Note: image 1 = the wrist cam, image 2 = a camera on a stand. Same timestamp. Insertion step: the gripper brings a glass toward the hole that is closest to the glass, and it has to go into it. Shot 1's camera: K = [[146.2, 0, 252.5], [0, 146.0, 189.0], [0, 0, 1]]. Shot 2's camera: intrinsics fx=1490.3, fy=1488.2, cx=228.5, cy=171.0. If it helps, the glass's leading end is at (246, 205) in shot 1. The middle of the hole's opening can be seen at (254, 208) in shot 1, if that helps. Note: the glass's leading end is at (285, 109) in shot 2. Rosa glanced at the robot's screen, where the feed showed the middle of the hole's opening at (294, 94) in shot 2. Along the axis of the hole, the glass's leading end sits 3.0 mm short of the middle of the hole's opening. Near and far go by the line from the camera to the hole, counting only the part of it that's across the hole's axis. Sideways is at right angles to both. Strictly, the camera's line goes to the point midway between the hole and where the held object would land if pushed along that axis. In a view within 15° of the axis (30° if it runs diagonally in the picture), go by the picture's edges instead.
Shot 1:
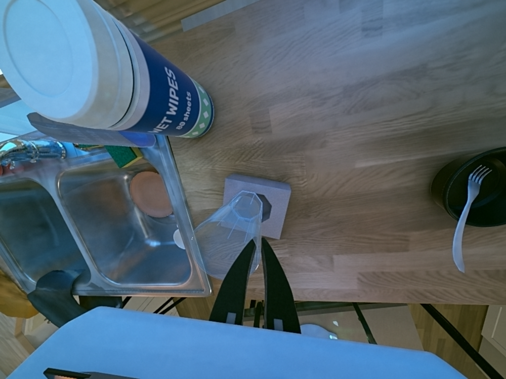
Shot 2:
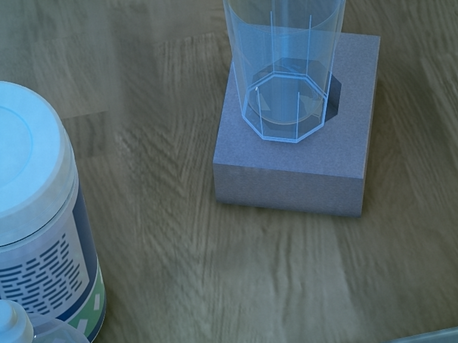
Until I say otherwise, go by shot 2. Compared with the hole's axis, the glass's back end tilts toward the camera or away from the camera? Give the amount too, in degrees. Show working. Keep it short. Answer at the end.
Leading end at (285, 109)
50 mm back along its center line: (284, 66)
If it were straight, that would be at (284, 66)
The difference has a component of 0.7 px away from the camera
At about 1.18 px/mm, that's 0.7 / 1.18 = 0.6 mm
Its back end leans asin(0.6 / 50) = 1° that way, so its leading end points toward the camera
Answer: away, 1°
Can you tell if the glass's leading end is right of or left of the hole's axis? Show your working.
Leading end at (285, 109), hole at (294, 94)
Gap along the axis ≈ 3.0 mm
Pushed straight in, it lands at (285, 111)
Its miss has a component of 10.1 px left
Scale that way ≈ 1.41 px/mm
Offset = 10.1 / 1.41 = 7.2 mm
Answer: left
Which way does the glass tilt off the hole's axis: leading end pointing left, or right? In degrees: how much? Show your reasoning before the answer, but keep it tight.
Leading end at (285, 109)
50 mm back along its center line: (284, 66)
If it were straight, that would be at (284, 66)
The difference has a component of 0.6 px right
At about 1.47 px/mm, that's 0.6 / 1.47 = 0.4 mm
Its back end leans asin(0.4 / 50) = 0° that way
Answer: 0°
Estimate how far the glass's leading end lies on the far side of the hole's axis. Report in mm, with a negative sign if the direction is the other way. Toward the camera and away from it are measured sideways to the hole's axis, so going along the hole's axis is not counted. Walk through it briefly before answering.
Shot 2: leading end at (285, 109), hole at (294, 94)
Shot 1: leading end at (246, 205), hole at (254, 208)
Let g be the gap along the axis, d the offset away from shot 2's camera, and s the offset to the right in shot 2
s ≈ -7.2 mm
In shot 2 it looks -10.1 mm out along the axis: 0.58 g + 0.81 d = -10.1
In shot 1 it looks -16.0 mm across the axis (right is positive): 0.95 d + 0.32 s = -16.0
Solving: g = 2.7 mm, d = -14.4 mm
Answer: -14.4
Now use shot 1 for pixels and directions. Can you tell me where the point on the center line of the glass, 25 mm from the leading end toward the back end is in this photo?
(244, 210)
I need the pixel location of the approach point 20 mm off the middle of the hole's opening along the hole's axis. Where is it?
(252, 213)
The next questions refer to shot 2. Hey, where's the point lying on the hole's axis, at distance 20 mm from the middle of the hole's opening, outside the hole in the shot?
(294, 78)
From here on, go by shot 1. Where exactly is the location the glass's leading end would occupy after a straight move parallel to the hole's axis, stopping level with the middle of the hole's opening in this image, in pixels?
(247, 204)
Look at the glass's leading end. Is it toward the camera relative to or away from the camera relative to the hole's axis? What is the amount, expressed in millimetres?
toward, 1.1 mm
